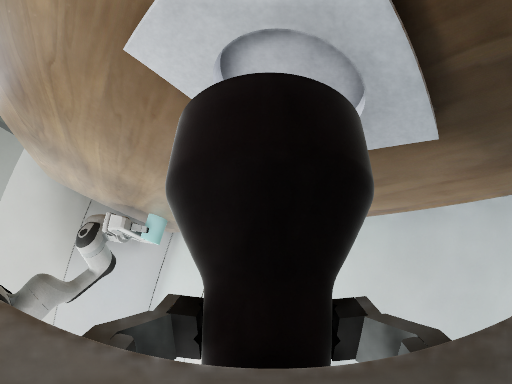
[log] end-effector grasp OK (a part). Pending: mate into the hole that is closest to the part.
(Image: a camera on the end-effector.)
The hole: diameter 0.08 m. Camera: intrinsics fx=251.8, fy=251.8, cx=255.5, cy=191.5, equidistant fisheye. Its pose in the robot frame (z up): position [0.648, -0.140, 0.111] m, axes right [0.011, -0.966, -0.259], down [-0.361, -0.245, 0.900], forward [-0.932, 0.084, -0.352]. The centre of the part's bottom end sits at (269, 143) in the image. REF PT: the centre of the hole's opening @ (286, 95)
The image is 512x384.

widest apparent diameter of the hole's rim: 155 px
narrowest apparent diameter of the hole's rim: 107 px
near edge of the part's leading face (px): (287, 72)
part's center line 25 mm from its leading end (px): (269, 196)
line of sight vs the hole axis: 46°
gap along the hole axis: 0.033 m
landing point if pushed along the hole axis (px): (285, 90)
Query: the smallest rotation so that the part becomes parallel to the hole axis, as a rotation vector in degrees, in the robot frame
[-13, -2, 0]
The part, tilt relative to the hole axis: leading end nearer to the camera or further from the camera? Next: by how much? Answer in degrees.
3° further
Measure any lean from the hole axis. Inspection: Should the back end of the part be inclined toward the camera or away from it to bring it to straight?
The back end should be inclined 3° away from the camera.
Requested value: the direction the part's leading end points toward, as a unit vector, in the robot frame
[-0.03, 0.23, -0.97]
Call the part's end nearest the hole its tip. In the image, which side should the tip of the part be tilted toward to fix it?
Right
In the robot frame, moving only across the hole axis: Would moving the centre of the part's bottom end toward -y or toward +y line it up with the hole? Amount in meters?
0.001 m -y
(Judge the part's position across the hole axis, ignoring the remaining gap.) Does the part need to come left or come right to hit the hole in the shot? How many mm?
Right, 1 mm
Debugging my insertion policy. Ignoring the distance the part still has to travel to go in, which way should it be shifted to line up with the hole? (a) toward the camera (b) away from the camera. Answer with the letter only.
b
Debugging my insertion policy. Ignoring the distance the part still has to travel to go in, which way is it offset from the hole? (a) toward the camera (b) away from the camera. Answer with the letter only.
a
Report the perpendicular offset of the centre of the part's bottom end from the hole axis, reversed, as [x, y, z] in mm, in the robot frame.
[-3.5, -1.1, 0.0]
